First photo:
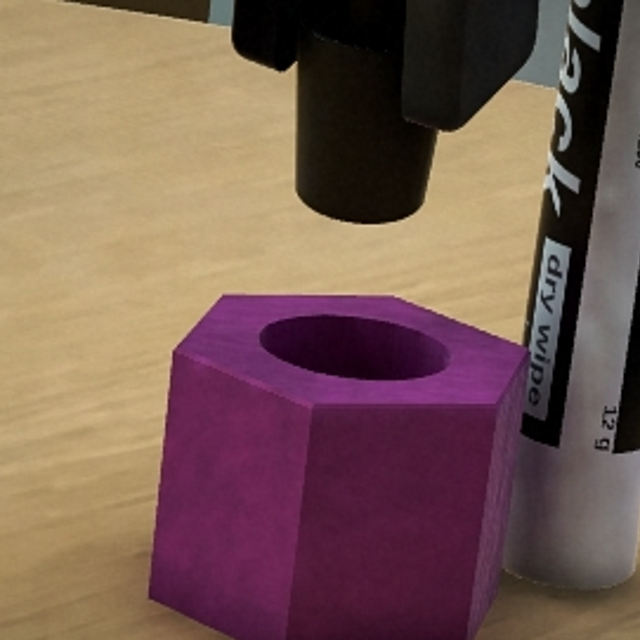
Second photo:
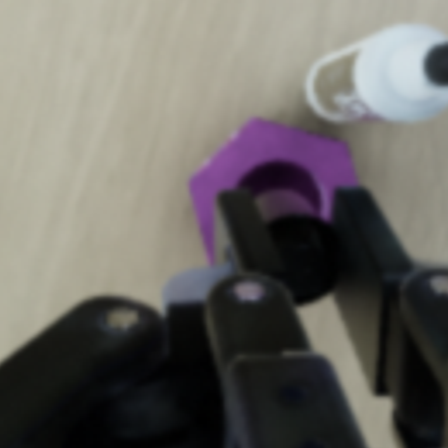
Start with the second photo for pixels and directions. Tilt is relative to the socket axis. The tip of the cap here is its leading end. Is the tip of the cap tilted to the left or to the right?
The tip is tilted to the left.
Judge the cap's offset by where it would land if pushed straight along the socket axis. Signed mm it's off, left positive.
1.4 mm
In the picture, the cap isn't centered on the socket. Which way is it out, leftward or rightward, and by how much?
Leftward, 1.4 mm
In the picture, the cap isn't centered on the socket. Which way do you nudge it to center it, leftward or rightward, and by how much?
Rightward, 1.4 mm
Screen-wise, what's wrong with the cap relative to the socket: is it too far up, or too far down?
It's too far down on the screen.
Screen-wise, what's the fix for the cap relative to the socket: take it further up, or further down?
Take it further up on the screen.
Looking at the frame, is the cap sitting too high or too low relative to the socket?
Too low
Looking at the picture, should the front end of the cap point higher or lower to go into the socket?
lower
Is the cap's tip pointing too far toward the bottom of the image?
No
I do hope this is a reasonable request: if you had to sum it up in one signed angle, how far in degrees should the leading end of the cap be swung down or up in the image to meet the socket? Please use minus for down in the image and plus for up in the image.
-11°
